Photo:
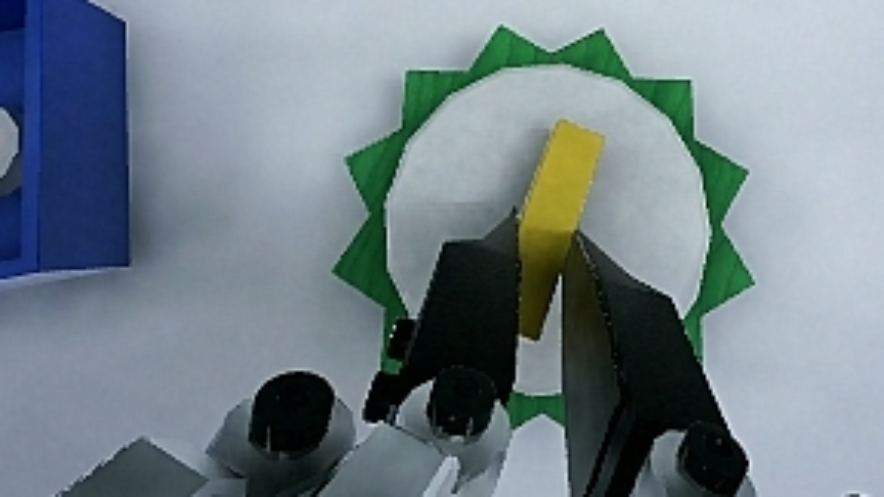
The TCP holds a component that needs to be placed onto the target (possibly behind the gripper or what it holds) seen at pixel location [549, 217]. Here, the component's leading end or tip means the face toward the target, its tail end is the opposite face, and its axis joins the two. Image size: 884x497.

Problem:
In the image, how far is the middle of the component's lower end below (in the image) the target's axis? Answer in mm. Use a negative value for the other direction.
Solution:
+3.0

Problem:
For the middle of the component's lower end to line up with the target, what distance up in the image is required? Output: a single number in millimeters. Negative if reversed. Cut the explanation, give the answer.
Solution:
+3.0

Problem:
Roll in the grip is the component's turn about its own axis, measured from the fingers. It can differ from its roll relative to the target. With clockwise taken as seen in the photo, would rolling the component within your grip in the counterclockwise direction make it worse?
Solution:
No

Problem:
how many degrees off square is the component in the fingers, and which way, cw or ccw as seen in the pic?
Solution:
8° cw

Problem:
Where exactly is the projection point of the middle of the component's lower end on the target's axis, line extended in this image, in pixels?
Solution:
(550, 216)

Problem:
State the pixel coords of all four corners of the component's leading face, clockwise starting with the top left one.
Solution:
(550, 133), (594, 151), (529, 344), (477, 323)

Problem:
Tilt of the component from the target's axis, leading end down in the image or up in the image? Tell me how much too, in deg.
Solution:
Down, 11 deg

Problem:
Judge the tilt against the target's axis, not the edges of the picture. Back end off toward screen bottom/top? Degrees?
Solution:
Toward screen top, 11°

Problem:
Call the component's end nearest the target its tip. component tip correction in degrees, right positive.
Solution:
9

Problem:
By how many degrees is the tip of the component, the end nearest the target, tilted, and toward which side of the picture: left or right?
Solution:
9° to the left

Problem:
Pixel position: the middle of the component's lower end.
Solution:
(540, 230)

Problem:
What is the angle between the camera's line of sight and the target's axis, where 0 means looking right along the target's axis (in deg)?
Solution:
4 deg

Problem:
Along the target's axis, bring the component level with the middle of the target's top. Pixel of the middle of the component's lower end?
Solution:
(539, 230)

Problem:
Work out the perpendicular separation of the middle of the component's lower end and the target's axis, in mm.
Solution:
3.7 mm
